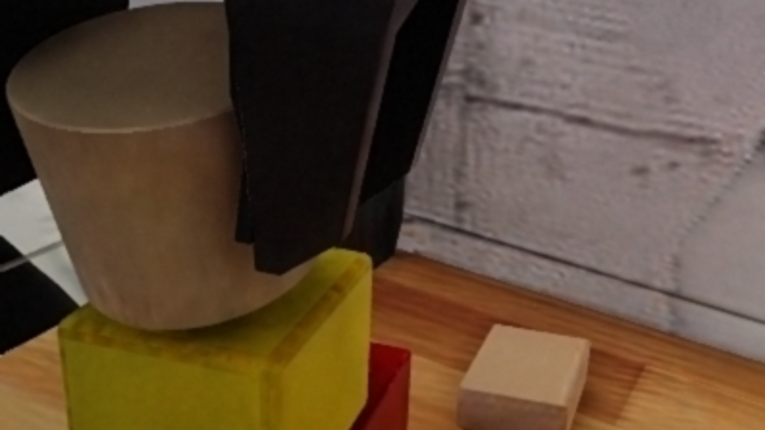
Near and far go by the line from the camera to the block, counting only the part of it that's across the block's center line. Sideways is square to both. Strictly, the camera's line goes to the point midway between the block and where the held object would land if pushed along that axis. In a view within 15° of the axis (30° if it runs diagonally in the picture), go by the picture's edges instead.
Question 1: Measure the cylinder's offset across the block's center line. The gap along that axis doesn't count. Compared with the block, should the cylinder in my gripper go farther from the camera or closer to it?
It should go farther from the camera.
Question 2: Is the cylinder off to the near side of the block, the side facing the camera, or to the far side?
near
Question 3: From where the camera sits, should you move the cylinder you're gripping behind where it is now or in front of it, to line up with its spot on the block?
Behind
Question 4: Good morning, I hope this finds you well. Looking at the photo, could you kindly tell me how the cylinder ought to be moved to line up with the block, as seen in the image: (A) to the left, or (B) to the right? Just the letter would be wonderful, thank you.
B
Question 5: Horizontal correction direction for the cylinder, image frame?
right
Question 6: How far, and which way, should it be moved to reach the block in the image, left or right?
2.1 mm right
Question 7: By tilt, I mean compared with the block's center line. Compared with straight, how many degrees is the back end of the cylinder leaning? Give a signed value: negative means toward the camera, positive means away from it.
-12°
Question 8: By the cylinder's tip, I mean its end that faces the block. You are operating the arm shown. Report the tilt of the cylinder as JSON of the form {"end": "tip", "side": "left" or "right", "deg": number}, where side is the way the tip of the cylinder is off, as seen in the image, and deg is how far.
{"end": "tip", "side": "right", "deg": 7}
